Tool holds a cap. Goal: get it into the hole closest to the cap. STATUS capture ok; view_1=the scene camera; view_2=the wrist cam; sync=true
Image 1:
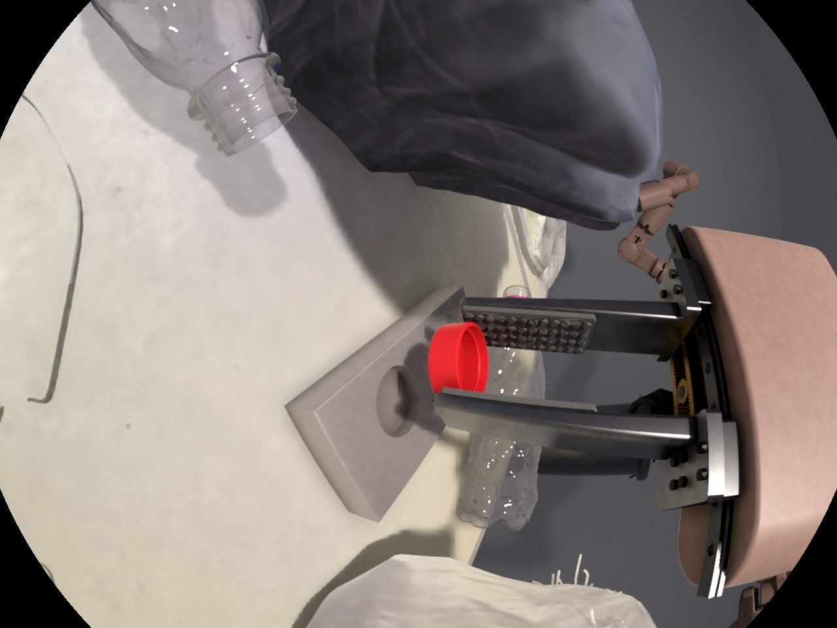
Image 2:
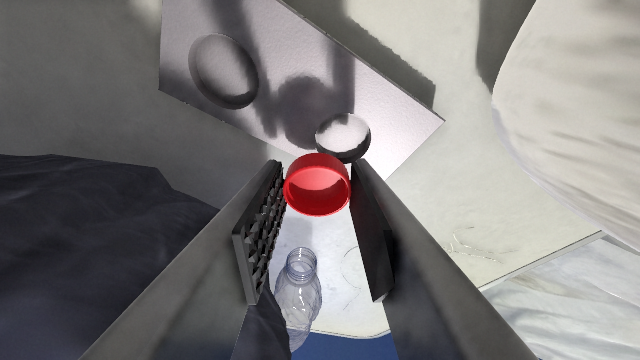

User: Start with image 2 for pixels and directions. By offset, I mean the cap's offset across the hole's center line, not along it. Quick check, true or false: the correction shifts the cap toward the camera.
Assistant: True
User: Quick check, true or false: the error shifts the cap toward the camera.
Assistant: False
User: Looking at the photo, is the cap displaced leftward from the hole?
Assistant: Yes
